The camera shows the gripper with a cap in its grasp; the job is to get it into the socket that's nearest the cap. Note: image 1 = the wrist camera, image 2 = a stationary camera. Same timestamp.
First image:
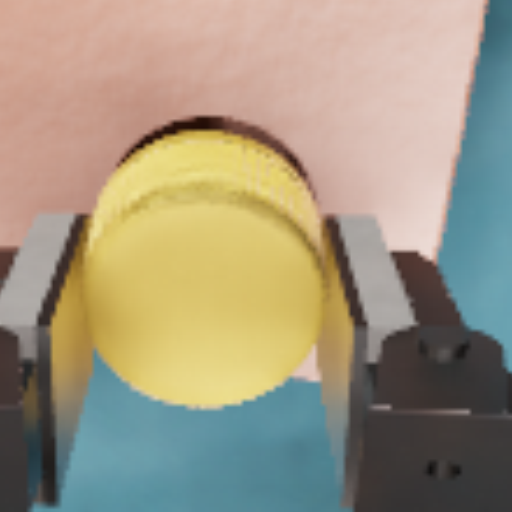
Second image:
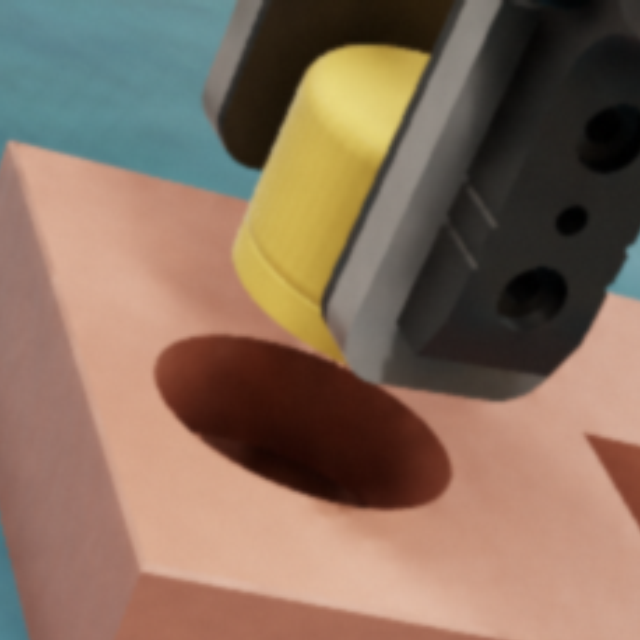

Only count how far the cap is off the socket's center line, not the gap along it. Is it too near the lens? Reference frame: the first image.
Yes
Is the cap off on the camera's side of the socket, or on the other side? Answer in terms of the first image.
the camera's side
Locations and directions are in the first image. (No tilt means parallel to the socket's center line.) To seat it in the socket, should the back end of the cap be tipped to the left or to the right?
left
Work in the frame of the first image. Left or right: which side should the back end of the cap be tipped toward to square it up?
Left
